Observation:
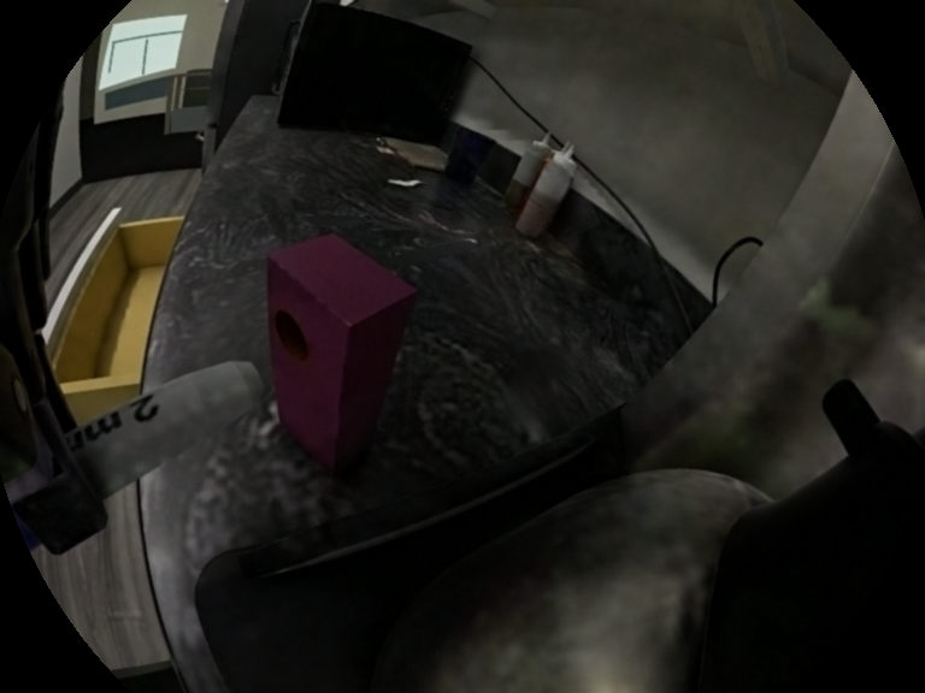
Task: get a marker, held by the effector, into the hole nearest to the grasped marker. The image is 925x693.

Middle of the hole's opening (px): (290, 336)
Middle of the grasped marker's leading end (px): (255, 377)
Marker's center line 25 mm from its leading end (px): (186, 412)
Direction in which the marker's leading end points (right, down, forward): [0.48, -0.34, 0.81]
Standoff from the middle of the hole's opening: 23 mm
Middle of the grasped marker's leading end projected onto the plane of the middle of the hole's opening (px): (311, 344)
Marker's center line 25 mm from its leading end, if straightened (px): (189, 419)
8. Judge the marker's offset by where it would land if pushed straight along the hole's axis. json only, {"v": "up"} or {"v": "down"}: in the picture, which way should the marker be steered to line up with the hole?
{"v": "up"}
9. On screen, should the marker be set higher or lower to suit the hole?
higher
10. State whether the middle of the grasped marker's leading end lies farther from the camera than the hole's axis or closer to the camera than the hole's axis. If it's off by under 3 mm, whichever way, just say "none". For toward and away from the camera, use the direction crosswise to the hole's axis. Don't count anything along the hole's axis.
Closer
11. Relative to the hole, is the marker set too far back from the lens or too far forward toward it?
Too far forward toward the lens, 13 mm.
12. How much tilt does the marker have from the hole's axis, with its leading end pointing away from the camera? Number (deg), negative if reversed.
4
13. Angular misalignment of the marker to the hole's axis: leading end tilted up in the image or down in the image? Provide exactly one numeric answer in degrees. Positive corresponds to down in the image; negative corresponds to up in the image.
5
